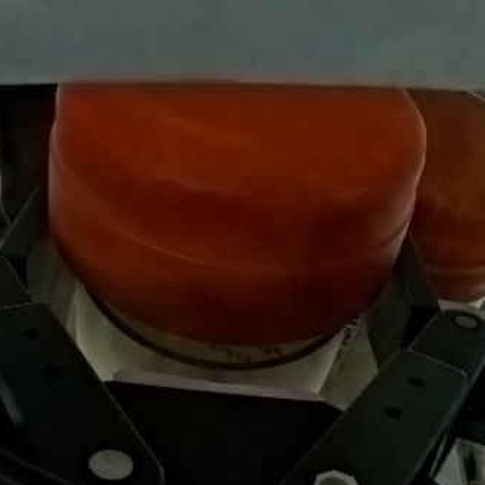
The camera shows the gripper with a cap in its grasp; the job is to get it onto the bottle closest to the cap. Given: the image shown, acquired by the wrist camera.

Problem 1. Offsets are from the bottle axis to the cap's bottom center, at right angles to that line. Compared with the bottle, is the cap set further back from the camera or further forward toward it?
Further forward
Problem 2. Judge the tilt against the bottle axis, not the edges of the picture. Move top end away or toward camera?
toward
